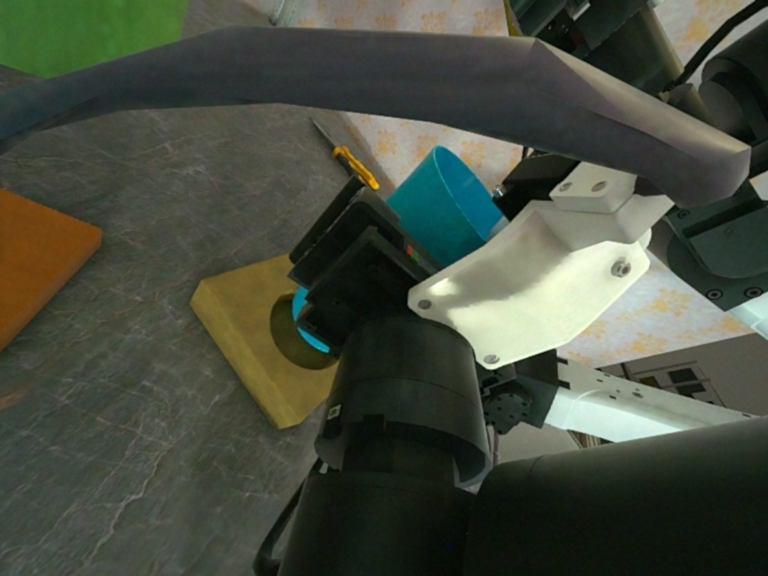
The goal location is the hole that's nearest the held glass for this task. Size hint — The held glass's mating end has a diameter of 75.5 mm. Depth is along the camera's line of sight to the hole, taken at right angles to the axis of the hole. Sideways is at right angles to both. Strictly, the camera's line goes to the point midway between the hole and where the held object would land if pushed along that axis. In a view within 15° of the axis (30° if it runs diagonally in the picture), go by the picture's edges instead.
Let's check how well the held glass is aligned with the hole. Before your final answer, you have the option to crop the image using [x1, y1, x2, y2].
[190, 110, 550, 470]
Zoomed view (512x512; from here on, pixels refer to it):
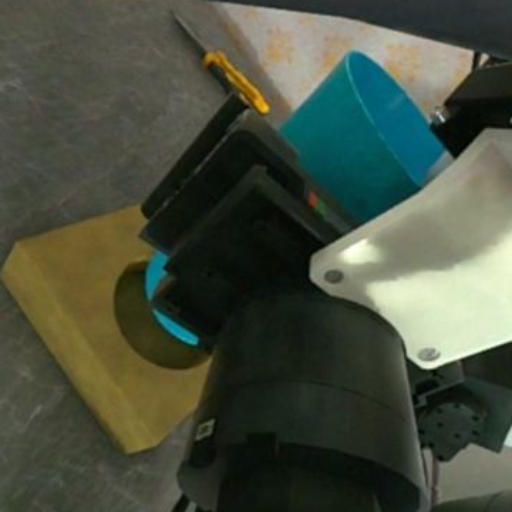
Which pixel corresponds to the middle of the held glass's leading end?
(198, 290)
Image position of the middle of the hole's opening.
(175, 307)
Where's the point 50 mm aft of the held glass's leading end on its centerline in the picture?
(243, 258)
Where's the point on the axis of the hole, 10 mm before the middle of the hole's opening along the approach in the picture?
(183, 301)
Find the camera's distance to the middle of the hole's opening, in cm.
25.2 cm
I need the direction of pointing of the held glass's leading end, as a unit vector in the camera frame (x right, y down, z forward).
[-0.66, 0.45, 0.60]
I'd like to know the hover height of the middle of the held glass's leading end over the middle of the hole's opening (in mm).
2.0 mm
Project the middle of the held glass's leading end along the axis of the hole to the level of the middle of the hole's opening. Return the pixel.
(197, 291)
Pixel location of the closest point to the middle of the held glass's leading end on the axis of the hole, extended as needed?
(177, 306)
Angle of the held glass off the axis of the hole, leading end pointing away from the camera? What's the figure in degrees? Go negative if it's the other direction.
0
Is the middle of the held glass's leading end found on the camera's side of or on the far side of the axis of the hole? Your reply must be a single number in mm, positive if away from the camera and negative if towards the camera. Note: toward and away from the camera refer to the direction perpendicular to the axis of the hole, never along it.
21.2
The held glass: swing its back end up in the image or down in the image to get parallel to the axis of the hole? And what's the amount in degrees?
Down, 1°
